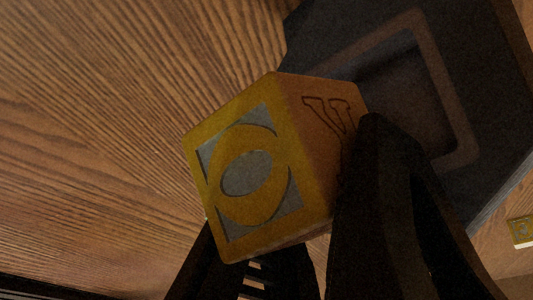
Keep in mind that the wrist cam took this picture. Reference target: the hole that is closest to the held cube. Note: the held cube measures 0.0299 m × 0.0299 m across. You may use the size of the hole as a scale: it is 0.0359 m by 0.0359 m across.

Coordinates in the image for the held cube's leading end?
(329, 164)
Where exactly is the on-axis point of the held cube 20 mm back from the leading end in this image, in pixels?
(278, 169)
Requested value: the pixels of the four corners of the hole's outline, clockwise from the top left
(308, 85), (409, 24), (460, 148), (347, 194)
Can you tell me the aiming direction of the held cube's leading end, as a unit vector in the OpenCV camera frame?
[0.62, -0.06, 0.79]
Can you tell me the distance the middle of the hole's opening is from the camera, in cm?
14.8 cm
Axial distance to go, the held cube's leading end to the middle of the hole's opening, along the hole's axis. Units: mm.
27 mm
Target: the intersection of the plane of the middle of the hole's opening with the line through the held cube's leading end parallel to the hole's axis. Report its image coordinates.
(379, 158)
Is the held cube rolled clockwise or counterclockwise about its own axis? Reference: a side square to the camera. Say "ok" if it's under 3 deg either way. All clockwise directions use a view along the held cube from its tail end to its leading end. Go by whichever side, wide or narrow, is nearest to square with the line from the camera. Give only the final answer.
Counterclockwise
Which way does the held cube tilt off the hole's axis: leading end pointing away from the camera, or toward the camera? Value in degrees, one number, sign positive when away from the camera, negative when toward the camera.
-1
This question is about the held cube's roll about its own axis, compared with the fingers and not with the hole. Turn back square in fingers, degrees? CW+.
+2°
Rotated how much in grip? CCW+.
+2°
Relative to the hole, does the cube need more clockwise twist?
Yes.
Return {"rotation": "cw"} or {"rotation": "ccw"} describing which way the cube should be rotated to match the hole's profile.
{"rotation": "cw"}
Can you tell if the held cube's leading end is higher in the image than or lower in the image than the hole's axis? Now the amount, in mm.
13 mm lower
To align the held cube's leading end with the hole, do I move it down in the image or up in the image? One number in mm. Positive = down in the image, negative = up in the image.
-13
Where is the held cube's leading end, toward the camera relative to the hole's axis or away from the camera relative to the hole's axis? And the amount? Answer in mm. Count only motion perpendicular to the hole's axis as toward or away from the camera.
1 mm toward
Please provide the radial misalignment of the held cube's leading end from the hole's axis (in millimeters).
13
